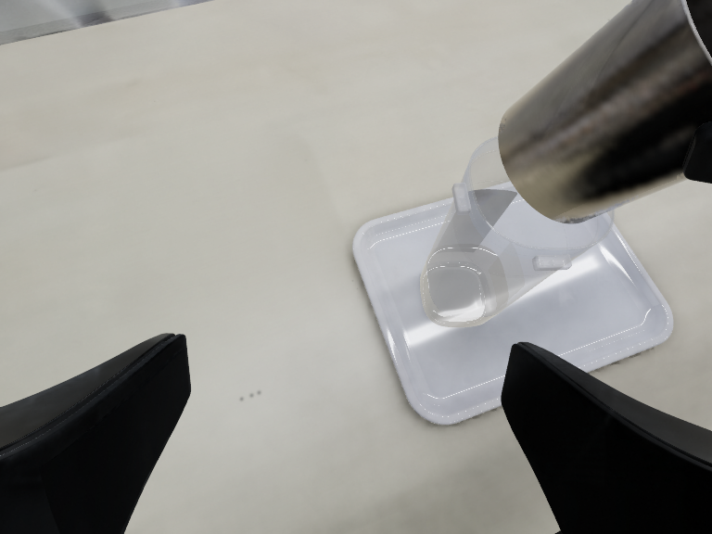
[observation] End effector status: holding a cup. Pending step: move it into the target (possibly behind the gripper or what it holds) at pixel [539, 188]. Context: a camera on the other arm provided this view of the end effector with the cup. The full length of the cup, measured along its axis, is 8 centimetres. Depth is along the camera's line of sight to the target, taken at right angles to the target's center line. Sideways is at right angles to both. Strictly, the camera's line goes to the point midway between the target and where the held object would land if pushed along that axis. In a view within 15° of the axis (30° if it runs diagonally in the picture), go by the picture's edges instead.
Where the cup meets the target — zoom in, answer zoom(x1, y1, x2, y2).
zoom(302, 0, 712, 410)
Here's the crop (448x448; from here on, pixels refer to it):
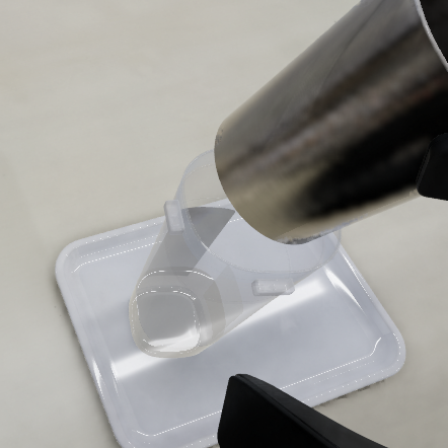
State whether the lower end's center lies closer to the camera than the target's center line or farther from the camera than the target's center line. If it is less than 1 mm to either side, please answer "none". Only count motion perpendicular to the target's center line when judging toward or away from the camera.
Farther
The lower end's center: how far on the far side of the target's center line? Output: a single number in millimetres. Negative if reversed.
4
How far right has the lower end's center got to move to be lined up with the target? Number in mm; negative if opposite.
4
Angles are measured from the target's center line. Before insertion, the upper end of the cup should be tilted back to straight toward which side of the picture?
Left
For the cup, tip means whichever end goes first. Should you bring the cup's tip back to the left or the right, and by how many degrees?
The right, 19°
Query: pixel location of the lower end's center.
(275, 173)
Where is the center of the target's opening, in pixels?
(259, 206)
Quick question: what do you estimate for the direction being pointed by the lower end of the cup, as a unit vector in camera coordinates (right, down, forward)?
[-0.35, 0.24, 0.90]
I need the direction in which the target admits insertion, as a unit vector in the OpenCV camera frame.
[-0.05, 0.40, 0.91]
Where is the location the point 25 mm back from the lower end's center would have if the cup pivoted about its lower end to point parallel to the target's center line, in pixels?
(307, 133)
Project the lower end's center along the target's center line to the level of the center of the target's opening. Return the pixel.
(256, 198)
